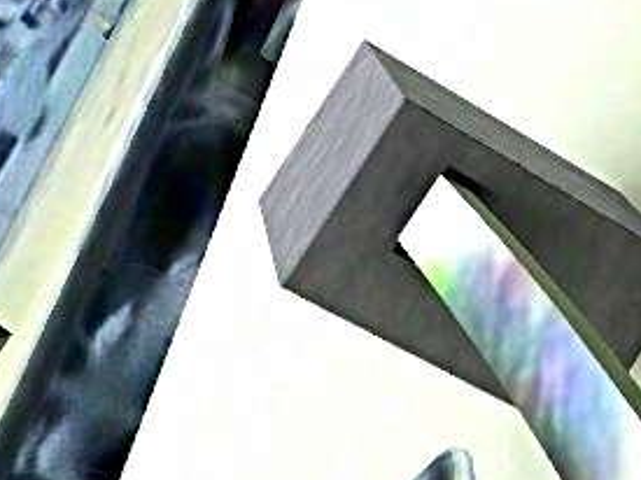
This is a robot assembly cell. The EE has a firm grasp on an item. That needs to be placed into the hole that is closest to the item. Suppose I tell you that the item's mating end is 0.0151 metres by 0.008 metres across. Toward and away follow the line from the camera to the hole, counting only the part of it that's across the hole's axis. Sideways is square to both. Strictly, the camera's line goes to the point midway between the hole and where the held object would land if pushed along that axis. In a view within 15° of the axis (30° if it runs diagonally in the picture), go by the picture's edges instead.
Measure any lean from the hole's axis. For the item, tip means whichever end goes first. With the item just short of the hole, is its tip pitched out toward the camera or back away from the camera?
Out toward the camera
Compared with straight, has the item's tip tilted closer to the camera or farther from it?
Closer to the camera.
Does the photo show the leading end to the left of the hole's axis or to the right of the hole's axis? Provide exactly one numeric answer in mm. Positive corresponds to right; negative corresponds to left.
-1.3
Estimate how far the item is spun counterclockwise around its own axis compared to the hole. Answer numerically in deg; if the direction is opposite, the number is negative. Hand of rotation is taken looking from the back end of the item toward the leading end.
-2
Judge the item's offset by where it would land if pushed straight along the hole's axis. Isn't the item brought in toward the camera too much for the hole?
Yes
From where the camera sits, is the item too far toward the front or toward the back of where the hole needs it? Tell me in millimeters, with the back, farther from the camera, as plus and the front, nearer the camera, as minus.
-6.1 mm
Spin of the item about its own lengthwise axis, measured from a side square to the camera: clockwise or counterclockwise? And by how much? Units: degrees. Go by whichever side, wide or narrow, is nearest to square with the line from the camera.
Counterclockwise, 18°
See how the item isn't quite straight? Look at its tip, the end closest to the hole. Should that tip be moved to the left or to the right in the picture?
Right
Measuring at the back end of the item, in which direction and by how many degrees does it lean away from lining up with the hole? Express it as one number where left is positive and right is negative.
-4°
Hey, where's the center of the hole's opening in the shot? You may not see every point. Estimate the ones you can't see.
[447, 223]
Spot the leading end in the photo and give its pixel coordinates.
[434, 215]
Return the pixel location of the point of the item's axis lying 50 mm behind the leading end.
[528, 328]
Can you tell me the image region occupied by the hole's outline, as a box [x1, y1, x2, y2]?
[391, 165, 502, 281]
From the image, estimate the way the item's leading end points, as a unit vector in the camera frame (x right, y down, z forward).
[-0.41, -0.24, 0.88]
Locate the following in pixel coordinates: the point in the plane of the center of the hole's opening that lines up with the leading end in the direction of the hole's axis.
[427, 203]
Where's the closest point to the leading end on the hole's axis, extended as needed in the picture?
[455, 236]
